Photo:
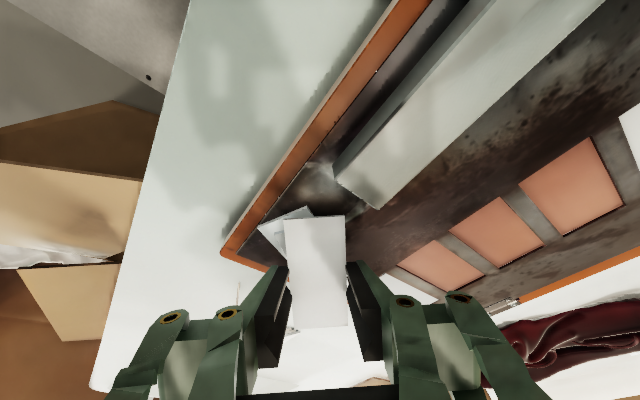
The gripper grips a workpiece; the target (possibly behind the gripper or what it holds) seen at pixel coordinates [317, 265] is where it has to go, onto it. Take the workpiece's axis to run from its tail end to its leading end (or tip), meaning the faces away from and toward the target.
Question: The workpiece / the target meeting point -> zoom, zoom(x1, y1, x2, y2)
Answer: zoom(180, 150, 380, 350)
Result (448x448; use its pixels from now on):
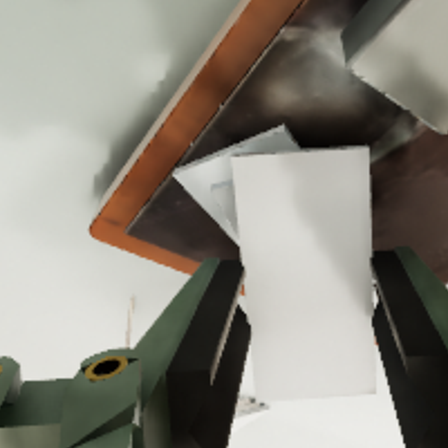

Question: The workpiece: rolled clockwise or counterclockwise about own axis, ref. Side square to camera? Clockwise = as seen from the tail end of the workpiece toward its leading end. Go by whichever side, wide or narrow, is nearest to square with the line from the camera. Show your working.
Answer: Across its leading end, its midline runs from [245, 283] to [371, 274]
Square to the camera, that would run from [245, 281] to [371, 276]
So it's rolled about 2° counterclockwise
=> counterclockwise

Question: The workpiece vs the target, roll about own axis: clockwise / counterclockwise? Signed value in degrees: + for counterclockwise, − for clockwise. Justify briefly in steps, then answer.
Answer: Across its leading end, its midline runs from [245, 283] to [371, 274]
Matched to the target, that would run from [247, 295] to [370, 262]
So it's rolled about 12° clockwise
=> -12

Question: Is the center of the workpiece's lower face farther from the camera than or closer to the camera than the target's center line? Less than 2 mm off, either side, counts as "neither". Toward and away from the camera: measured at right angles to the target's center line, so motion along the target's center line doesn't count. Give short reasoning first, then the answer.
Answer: Leading end at [308, 278], target at [306, 258]
Gap along the axis ≈ 15.9 mm
Pushed straight on, it lands at [307, 232]
Its miss has a component of 25.3 px closer to the camera
Scale that way ≈ 2.04 px/mm
Offset = 25.3 / 2.04 = 12.4 mm
=> closer

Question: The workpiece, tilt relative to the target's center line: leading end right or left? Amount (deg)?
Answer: 0 degrees

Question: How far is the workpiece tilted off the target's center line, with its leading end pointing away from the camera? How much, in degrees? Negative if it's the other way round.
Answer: 23

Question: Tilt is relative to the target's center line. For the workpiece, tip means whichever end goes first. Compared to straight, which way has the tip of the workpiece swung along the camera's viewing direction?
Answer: Away from the camera
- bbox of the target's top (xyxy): [208, 162, 381, 327]
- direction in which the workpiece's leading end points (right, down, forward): [-0.03, -0.22, 0.97]
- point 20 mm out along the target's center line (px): [308, 317]
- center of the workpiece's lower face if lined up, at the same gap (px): [308, 304]
